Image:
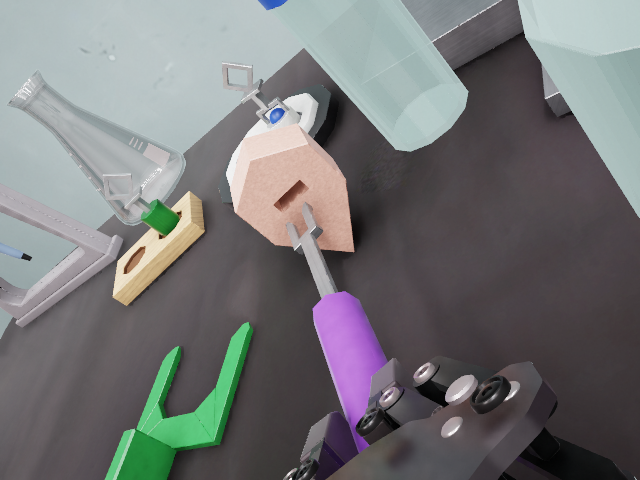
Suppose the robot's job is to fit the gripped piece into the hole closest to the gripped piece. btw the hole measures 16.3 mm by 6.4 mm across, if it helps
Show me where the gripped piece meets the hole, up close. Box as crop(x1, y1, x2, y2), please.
crop(240, 150, 370, 280)
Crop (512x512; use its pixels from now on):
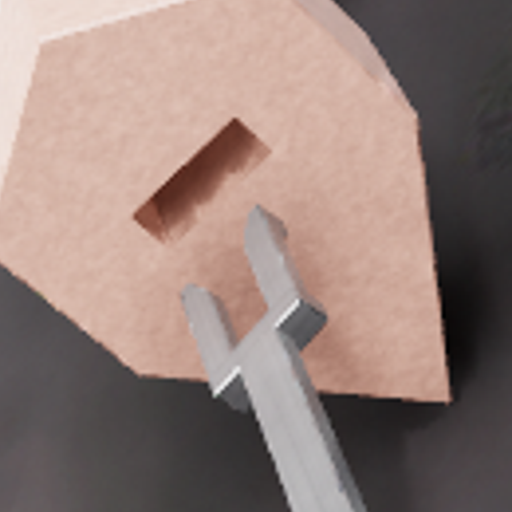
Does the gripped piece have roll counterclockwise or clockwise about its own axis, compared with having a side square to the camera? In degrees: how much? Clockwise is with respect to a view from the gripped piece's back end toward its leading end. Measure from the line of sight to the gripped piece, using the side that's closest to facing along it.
Counterclockwise, 31°
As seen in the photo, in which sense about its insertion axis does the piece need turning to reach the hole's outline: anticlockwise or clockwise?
clockwise
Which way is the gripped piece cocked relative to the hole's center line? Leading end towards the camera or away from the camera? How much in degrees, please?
0°
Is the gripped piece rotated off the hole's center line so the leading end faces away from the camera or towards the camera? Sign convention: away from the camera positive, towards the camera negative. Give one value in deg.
0
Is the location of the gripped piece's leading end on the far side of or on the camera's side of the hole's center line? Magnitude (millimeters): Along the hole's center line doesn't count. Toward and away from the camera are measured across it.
Far side, 8.4 mm
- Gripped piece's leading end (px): (230, 257)
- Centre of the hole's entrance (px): (201, 183)
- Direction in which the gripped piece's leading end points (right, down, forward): [-0.22, -0.51, 0.83]
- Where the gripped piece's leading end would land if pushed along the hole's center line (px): (225, 245)
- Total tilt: 1°
